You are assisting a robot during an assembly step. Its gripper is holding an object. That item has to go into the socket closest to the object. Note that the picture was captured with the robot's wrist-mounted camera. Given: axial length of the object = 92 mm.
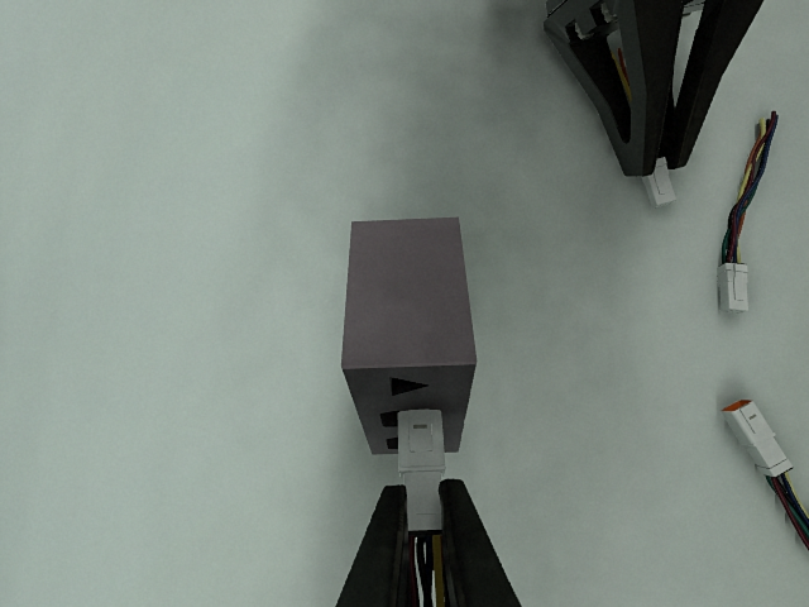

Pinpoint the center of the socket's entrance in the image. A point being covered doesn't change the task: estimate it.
(407, 418)
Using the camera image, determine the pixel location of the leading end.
(419, 415)
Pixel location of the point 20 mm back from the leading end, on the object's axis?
(423, 501)
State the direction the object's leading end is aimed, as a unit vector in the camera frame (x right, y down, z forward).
[-0.03, -0.83, 0.56]
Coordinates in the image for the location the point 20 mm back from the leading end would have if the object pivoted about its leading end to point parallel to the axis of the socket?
(422, 501)
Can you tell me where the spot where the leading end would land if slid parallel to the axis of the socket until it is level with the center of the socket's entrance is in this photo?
(419, 413)
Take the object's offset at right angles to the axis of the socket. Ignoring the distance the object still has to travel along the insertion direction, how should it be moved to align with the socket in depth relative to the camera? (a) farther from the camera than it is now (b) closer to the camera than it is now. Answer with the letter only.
a
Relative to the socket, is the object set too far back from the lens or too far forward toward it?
Too far forward toward the lens, 3 mm.
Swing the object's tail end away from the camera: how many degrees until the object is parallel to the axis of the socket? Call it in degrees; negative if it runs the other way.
-1
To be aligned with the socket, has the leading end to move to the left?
Yes
